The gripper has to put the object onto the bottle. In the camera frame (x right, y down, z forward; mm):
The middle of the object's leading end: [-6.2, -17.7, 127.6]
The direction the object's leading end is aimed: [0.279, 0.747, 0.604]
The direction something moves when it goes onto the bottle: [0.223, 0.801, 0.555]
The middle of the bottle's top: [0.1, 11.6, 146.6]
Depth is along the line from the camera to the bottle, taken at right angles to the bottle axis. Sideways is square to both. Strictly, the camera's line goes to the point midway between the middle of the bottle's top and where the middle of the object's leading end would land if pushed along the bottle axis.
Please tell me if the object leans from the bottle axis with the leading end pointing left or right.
right

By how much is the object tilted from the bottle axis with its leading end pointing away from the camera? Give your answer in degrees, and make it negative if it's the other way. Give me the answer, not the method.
3

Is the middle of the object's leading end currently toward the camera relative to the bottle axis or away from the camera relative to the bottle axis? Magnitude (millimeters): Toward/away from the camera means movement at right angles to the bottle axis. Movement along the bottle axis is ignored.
away, 0.8 mm

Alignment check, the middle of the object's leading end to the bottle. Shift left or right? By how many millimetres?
left, 1.8 mm
